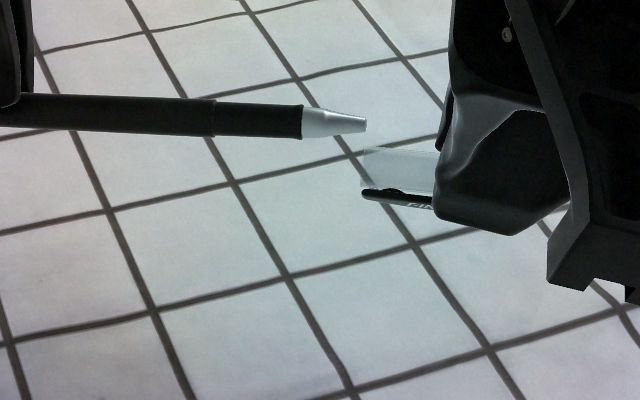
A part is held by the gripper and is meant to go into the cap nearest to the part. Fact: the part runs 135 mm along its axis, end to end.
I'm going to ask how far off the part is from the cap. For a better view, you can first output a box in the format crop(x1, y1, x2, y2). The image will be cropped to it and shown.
crop(190, 10, 390, 210)
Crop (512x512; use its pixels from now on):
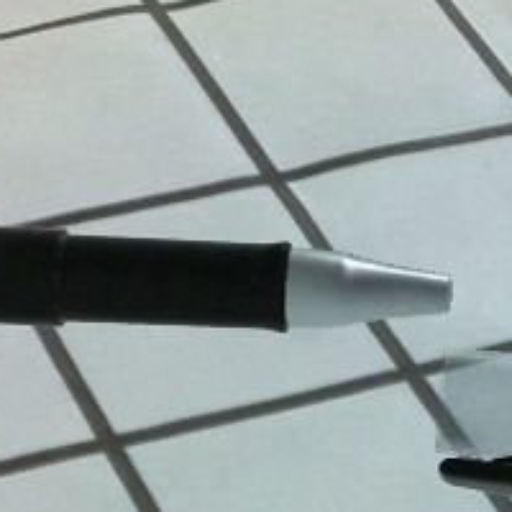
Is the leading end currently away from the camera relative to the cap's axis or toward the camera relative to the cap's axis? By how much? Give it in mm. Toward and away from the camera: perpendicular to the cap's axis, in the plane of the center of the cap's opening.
Hard to tell from this view: somewhere between 3.0 mm toward and 14.0 mm away. A closer look or another angle would help.
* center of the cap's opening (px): [441, 400]
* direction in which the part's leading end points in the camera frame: [1.00, 0.05, -0.08]
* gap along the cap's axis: 0.4 mm
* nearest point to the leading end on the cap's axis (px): [436, 399]
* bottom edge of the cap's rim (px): [436, 449]
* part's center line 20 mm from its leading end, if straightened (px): [240, 274]
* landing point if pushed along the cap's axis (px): [456, 294]
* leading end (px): [451, 294]
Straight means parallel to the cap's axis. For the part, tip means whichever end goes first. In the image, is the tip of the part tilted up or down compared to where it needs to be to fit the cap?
up
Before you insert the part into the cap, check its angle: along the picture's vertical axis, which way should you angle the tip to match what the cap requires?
Down
